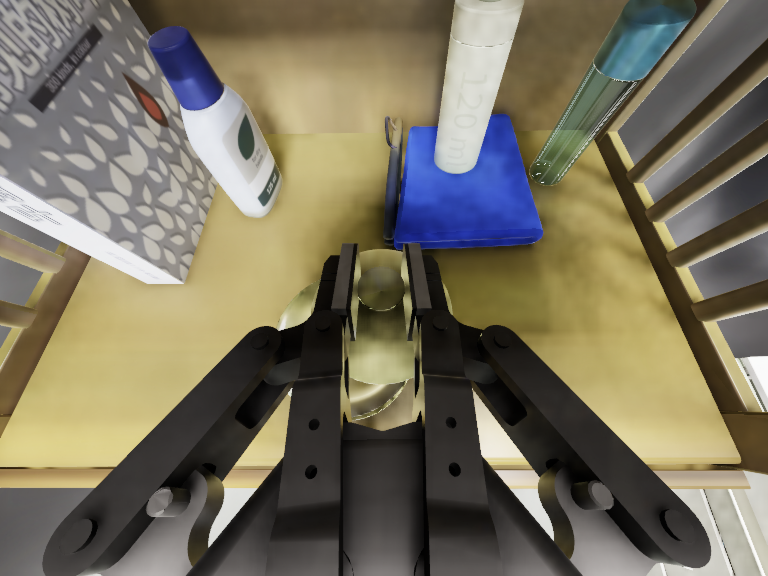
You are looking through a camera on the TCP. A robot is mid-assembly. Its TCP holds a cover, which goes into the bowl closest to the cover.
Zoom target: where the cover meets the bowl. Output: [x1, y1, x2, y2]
[150, 206, 520, 576]
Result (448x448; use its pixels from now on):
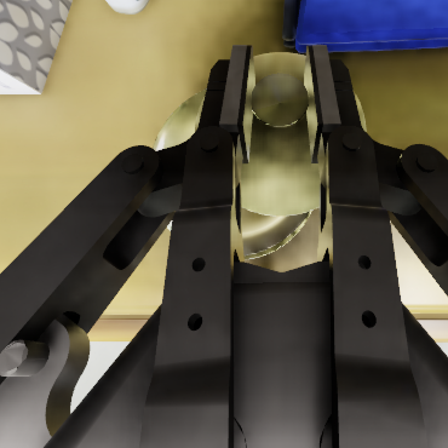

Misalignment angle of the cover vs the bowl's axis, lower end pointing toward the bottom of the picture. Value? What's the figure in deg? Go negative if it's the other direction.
1

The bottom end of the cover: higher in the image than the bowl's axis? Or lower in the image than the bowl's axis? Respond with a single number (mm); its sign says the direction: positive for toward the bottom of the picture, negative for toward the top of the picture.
-8

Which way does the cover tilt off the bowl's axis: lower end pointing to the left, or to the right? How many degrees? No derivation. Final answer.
left, 1°

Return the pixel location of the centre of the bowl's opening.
[234, 159]

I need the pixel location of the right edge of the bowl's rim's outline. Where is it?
[316, 159]

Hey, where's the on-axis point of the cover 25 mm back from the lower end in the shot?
[279, 103]

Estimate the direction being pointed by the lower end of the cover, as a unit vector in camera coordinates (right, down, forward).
[0.00, 0.41, 0.91]

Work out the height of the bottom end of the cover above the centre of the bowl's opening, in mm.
29 mm

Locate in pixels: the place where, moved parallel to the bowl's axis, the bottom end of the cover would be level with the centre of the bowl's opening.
[281, 143]
